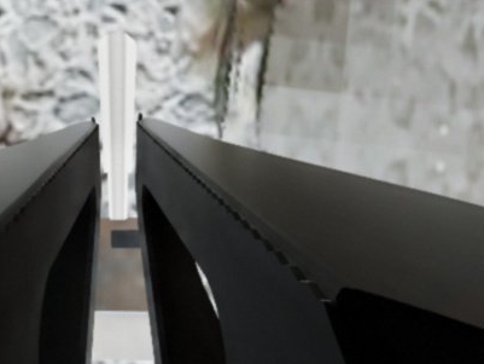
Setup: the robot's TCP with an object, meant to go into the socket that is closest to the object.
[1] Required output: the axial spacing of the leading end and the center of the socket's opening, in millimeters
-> 19 mm
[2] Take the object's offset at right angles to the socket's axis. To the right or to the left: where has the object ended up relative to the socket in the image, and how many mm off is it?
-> To the left, 3 mm
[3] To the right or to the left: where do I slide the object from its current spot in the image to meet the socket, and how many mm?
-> To the right, 3 mm
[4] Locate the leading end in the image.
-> (118, 215)
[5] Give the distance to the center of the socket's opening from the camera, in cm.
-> 13.4 cm
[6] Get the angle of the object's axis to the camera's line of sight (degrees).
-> 29°
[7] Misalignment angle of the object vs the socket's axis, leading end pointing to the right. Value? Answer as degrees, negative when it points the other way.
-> 0
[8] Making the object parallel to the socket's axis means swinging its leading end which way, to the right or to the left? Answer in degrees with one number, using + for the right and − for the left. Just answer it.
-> 0
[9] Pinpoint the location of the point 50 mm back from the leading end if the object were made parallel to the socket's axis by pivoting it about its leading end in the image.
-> (115, 90)
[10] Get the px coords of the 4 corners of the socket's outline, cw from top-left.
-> (110, 229), (142, 229), (144, 248), (111, 248)
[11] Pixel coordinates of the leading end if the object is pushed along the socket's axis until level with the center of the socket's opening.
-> (118, 246)
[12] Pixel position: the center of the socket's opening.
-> (127, 238)
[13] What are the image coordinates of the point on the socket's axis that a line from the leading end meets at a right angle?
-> (127, 207)
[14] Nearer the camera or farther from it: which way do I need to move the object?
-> Farther from it.
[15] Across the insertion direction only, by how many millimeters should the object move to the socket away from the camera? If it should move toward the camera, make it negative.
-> +3 mm
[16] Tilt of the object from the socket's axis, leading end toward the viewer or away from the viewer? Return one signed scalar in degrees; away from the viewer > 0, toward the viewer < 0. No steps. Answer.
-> +3
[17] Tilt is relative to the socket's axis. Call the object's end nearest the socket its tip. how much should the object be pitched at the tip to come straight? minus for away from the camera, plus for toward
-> +3°
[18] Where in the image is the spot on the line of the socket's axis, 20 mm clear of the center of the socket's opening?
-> (127, 204)
